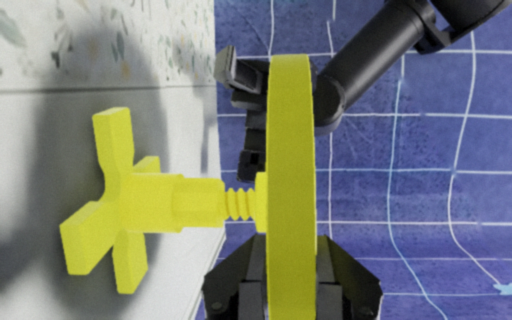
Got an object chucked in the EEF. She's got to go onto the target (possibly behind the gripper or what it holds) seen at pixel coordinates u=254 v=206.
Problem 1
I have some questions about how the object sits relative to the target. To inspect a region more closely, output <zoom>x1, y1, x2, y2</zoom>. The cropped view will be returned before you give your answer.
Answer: <zoom>220, 140, 330, 250</zoom>
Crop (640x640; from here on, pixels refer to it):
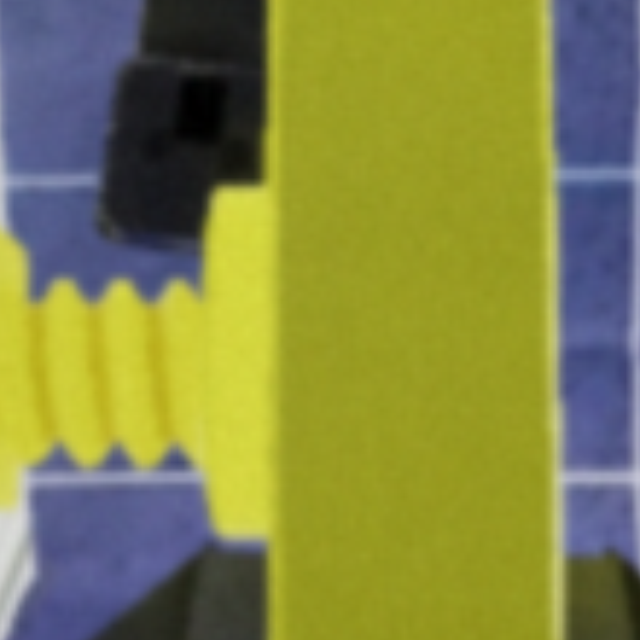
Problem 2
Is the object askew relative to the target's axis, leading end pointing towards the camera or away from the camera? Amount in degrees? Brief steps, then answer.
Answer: If it were straight, the object would be seen about 86° from end-on
It's seen about 85° from end-on
Its rear end leans 86 - 85 = 1° towards the camera, so its leading end points away from the camera
=> Away, 1 degree
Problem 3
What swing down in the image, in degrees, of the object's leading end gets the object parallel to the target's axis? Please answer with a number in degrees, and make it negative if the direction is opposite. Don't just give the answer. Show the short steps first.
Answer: Leading end at (218, 360)
30 mm back along its center line: (473, 359)
If it were straight, that would be at (473, 363)
The difference has a component of 3.8 px up in the image
At about 8.6 px/mm, that's 3.8 / 8.6 = 0.4 mm
Its rear end leans asin(0.4 / 30) = 1° that way, so its leading end points down in the image
=> -1
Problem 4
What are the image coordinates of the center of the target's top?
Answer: (202, 384)
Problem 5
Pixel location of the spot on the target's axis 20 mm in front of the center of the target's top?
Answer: (373, 386)
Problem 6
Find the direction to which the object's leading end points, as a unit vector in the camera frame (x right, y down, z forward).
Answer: [-1.00, 0.01, 0.10]
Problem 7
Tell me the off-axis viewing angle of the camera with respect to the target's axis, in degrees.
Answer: 86 degrees
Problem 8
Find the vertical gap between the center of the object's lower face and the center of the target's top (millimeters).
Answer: 1.7 mm
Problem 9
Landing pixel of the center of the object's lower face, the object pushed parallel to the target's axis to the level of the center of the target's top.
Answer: (203, 359)
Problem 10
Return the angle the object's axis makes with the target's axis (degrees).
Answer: 2 degrees
